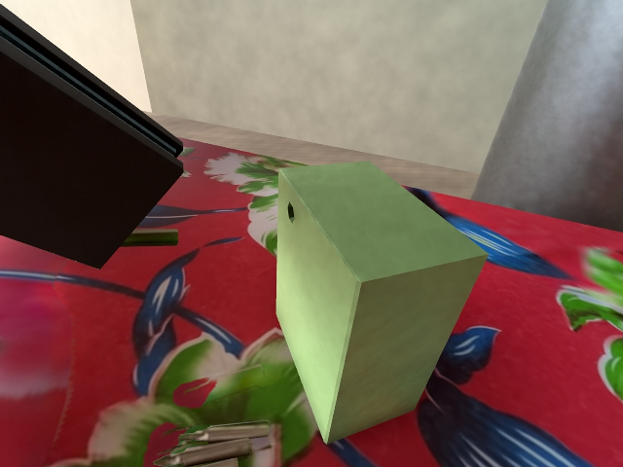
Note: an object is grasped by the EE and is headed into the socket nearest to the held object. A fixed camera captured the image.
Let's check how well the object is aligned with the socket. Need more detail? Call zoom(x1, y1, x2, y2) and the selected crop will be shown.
zoom(90, 140, 310, 360)
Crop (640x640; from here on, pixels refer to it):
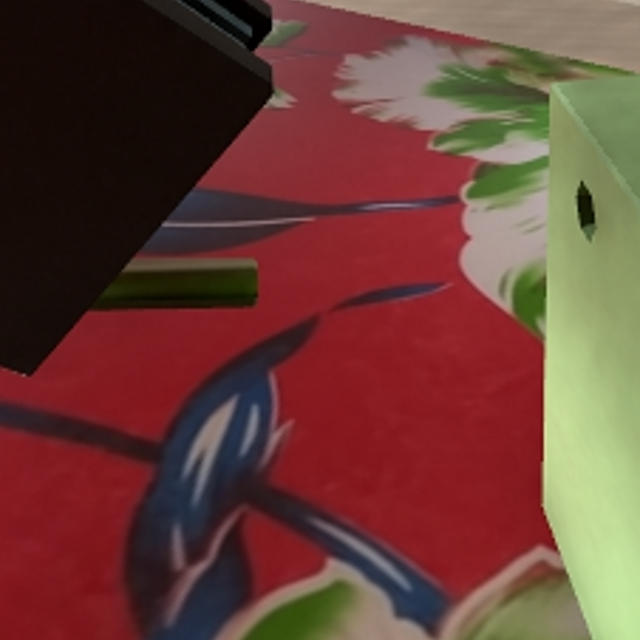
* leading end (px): (257, 282)
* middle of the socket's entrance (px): (585, 211)
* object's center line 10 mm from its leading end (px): (128, 284)
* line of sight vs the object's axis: 88°
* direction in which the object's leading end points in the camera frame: [0.91, -0.01, 0.41]
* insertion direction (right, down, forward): [0.93, -0.15, 0.33]

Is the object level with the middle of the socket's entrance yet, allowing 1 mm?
no
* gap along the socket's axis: 30.4 mm
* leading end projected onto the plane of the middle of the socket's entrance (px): (585, 236)
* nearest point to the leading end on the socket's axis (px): (252, 255)
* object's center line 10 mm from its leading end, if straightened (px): (131, 300)

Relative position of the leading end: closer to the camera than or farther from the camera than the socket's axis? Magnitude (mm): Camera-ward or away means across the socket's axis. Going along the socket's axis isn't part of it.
farther, 1.3 mm

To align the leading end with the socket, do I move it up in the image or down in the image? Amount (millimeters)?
up, 2.4 mm

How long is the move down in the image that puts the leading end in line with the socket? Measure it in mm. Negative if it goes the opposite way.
-2.4

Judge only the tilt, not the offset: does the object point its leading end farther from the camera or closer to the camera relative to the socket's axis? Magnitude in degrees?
farther, 5°
